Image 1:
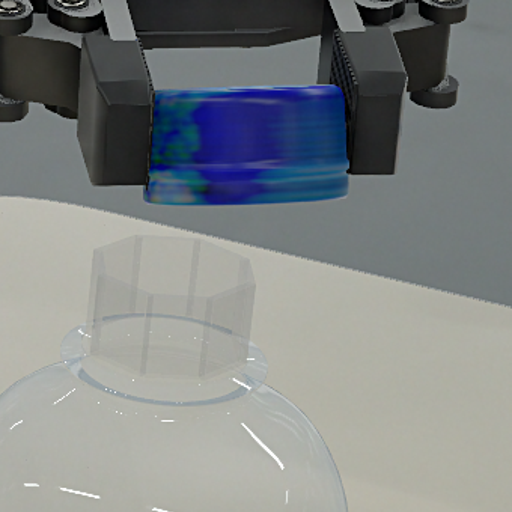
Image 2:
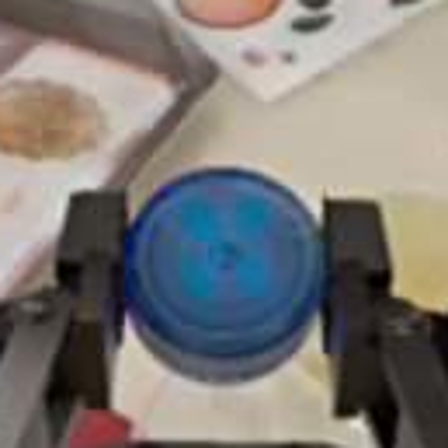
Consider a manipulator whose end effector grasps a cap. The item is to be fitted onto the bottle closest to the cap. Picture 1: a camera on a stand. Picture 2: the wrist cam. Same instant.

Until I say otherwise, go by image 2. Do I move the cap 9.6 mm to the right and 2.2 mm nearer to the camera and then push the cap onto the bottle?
No. Swing the cap's tail end 4° to the left and 20° further from the camera, pivoting on its lower end. Then make that move, and push it straight on.
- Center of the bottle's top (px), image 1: (174, 266)
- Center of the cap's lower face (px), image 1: (246, 199)
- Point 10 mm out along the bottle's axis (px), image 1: (180, 206)
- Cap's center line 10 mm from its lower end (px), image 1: (244, 134)
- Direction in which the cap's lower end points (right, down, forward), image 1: [0.03, 1.00, 0.07]
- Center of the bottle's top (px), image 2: (282, 346)
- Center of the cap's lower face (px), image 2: (222, 293)
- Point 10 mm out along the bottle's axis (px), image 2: (282, 310)
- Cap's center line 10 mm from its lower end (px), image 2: (223, 272)
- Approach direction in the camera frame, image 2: [0.04, 0.77, 0.64]
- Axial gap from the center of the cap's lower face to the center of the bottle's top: 12.3 mm
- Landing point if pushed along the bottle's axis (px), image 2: (225, 338)
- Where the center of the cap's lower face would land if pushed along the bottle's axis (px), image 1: (237, 273)
